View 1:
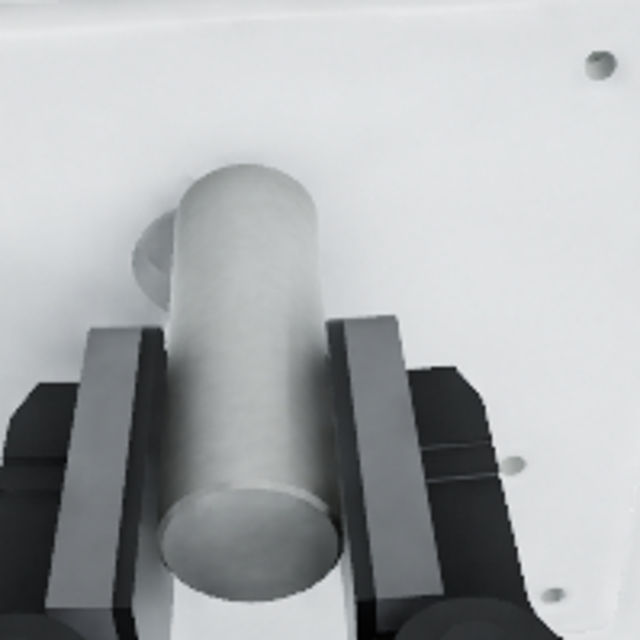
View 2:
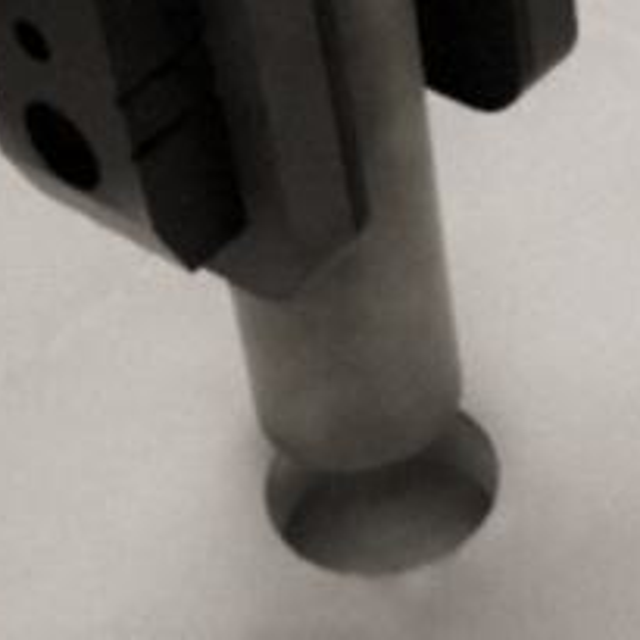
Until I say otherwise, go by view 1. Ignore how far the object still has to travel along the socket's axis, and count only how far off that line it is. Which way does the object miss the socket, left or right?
right

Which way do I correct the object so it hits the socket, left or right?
left

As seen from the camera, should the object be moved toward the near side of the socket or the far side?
far

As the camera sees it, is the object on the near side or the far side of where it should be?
the near side
